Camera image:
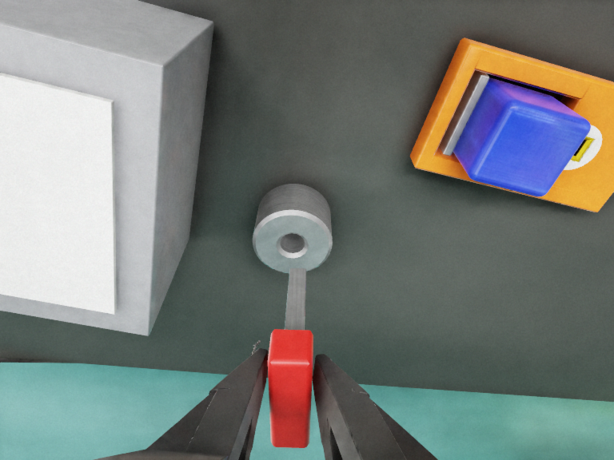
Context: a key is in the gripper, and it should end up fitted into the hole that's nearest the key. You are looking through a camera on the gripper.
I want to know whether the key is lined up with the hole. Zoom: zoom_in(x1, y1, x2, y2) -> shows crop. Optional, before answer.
zoom_in(220, 190, 360, 330)
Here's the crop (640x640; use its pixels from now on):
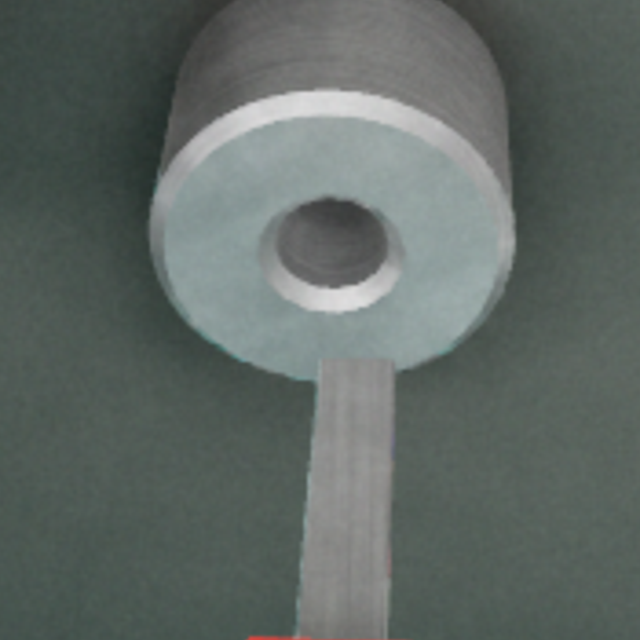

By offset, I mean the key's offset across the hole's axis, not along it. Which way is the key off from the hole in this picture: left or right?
right

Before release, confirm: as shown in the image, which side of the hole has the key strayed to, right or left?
Right

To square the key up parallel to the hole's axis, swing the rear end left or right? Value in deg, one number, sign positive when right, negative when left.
1

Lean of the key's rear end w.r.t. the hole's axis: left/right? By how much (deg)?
Left, 1 deg

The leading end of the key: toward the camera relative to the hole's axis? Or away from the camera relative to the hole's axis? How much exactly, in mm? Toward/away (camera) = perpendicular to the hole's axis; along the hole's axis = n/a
Toward, 5.5 mm

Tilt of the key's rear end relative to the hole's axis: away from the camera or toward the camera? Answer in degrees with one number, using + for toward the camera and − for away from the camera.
4

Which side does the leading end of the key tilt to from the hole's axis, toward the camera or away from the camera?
Away

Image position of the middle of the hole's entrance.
(331, 254)

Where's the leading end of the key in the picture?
(357, 384)

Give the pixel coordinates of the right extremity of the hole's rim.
(399, 258)

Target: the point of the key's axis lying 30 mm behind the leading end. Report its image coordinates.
(345, 584)

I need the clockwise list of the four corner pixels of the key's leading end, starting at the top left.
(319, 353), (396, 355), (394, 415), (319, 413)

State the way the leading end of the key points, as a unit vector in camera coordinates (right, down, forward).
[0.02, -0.52, 0.85]

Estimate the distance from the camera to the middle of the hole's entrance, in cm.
22.8 cm

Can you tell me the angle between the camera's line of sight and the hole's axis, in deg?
38 deg

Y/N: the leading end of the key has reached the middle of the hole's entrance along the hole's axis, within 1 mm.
No

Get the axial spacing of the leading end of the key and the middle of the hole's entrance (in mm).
29.3 mm

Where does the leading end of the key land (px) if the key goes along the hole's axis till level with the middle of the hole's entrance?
(364, 219)

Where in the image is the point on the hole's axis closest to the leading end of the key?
(319, 421)
